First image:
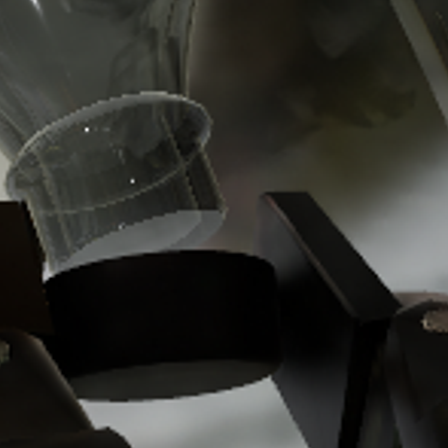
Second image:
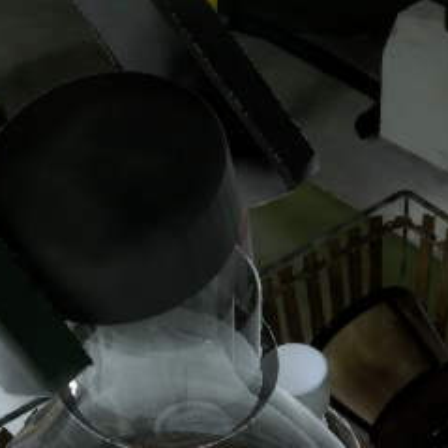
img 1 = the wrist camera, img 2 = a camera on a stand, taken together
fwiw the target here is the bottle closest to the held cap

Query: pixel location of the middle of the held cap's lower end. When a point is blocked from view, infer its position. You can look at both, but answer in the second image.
[120, 223]
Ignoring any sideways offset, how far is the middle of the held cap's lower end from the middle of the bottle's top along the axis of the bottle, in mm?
6.5 mm
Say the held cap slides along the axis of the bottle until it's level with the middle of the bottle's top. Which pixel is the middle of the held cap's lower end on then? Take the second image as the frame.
[124, 262]
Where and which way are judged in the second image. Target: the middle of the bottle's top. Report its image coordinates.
[159, 282]
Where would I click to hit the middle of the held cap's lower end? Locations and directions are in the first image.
[155, 282]
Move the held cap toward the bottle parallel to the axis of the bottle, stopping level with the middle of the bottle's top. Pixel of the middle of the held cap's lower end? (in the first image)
[140, 236]
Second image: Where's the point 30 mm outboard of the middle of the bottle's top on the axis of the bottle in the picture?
[145, 83]
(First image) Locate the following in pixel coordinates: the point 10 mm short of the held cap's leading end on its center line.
[162, 361]
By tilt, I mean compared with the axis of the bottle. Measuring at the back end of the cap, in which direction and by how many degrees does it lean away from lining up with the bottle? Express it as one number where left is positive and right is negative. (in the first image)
+13°
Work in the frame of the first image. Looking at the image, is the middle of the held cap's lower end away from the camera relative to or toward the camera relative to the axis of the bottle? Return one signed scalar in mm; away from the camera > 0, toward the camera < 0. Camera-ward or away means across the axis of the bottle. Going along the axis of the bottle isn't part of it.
-5.8
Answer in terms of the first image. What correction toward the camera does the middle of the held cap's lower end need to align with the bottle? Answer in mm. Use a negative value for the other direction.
-5.8
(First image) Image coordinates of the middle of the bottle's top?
[140, 249]
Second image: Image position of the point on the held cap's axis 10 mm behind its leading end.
[104, 171]
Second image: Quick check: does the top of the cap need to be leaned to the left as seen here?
No.
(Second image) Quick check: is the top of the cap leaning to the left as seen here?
Yes.
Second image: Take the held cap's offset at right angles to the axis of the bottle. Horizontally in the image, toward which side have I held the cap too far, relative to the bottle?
The left.
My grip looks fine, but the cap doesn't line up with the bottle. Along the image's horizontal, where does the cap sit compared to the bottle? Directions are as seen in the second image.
To the left of it.
